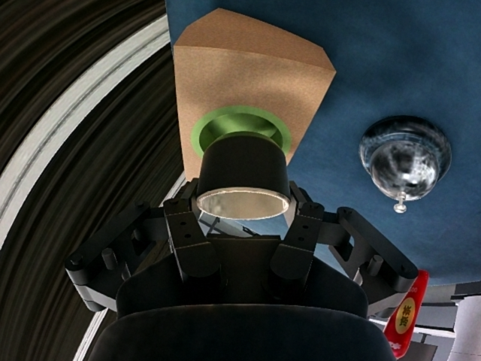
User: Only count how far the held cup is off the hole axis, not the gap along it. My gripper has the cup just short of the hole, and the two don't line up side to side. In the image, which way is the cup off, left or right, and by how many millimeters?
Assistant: Right, 3 mm
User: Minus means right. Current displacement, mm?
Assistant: -3 mm
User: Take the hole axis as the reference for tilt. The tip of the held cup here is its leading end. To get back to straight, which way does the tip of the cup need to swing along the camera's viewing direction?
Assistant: Away from the camera
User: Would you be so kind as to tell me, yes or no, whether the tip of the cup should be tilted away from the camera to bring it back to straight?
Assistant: Yes
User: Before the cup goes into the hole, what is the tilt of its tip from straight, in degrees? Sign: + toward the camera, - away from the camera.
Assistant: +6°
